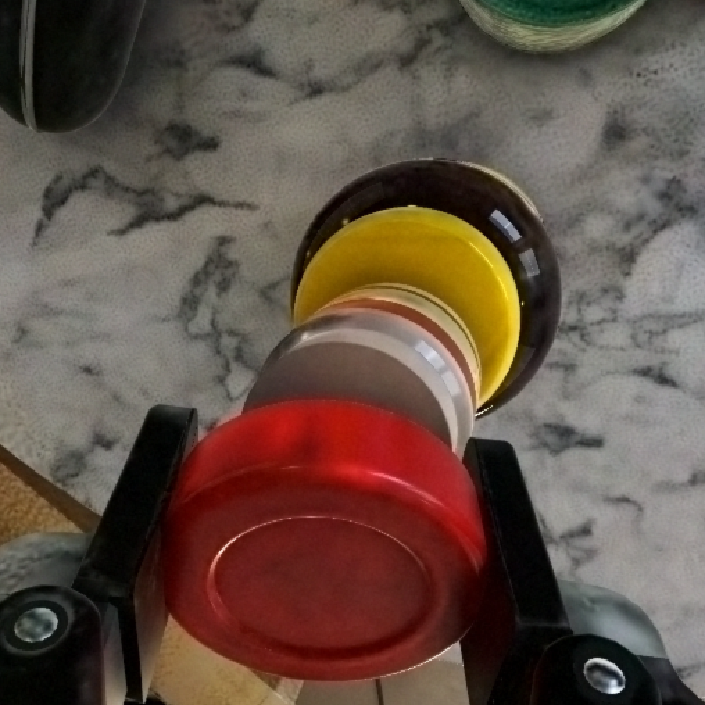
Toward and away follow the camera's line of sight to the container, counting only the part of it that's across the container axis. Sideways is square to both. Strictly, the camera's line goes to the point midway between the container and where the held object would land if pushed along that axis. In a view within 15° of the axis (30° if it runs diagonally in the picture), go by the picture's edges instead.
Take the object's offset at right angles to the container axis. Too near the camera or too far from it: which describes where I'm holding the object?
Too near the camera.
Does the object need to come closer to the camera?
No.
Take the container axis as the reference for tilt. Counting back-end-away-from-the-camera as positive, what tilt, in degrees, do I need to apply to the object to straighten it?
-14 degrees
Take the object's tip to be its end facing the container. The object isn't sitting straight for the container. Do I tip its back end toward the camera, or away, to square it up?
Toward
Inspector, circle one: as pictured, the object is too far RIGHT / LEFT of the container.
Right
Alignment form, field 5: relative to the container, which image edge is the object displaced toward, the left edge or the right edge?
Right edge
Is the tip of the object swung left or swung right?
It's swung left.
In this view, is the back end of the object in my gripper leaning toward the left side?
No
